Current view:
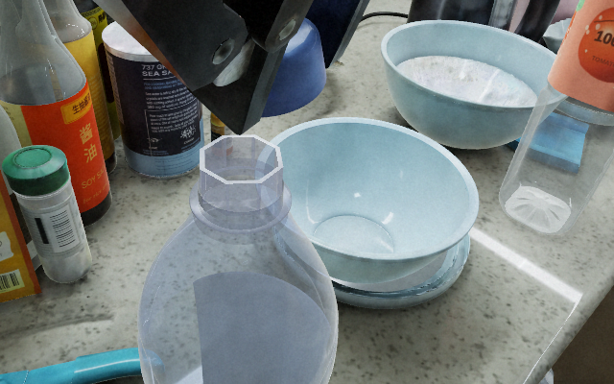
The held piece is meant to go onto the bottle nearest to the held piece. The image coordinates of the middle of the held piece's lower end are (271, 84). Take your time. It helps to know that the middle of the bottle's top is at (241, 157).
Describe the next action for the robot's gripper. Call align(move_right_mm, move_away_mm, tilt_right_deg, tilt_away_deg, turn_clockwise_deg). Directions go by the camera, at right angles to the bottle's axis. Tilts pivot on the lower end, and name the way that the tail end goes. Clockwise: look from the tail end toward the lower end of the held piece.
align(-8.5, -6.0, 13, 4, 0)
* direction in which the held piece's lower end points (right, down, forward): [0.13, 0.70, 0.70]
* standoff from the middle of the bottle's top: 22 mm
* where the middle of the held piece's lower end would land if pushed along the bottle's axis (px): (268, 147)
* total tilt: 13°
